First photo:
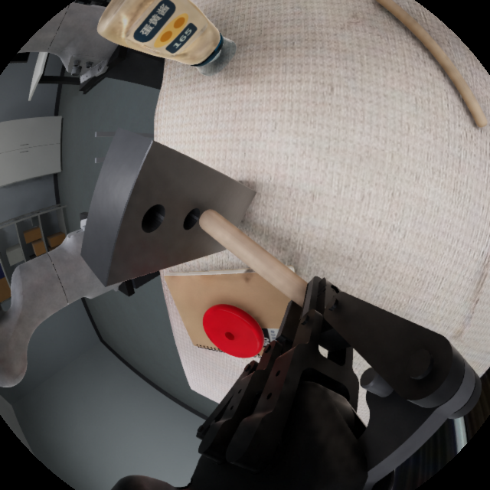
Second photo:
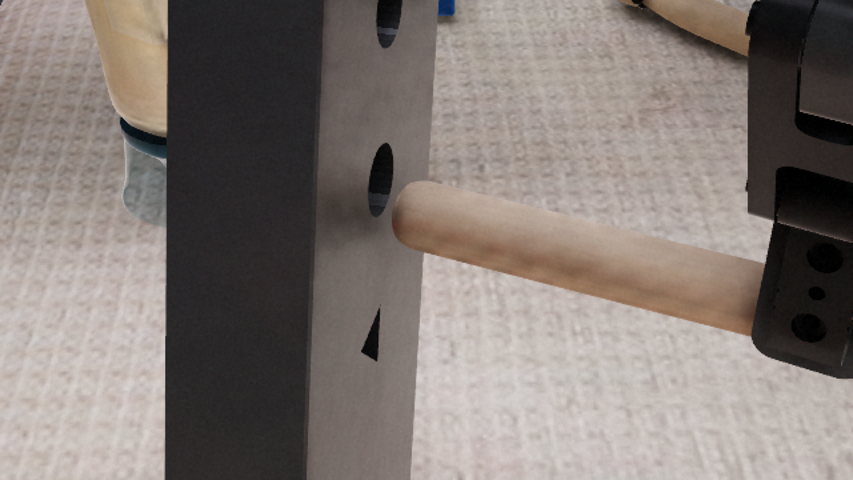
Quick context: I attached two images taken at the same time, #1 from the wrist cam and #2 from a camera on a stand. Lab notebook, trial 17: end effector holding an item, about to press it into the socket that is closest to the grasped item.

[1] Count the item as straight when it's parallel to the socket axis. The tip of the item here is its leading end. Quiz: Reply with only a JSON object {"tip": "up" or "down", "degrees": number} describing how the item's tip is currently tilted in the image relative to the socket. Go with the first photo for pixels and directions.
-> {"tip": "up", "degrees": 5}

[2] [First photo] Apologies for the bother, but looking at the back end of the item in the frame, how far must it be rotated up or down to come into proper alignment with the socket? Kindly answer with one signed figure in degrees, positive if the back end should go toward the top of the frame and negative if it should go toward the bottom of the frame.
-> +5°

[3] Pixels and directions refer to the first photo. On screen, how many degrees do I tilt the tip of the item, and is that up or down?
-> 5°, down

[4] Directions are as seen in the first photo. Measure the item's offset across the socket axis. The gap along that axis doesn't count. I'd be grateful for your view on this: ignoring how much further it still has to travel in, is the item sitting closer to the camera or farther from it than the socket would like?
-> farther

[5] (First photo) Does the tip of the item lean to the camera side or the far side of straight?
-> It leans to the camera side, by 5°.

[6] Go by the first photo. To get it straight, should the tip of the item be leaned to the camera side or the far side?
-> Lean it 5° to the far side.

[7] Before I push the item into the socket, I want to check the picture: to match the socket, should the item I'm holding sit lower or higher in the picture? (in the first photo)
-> lower
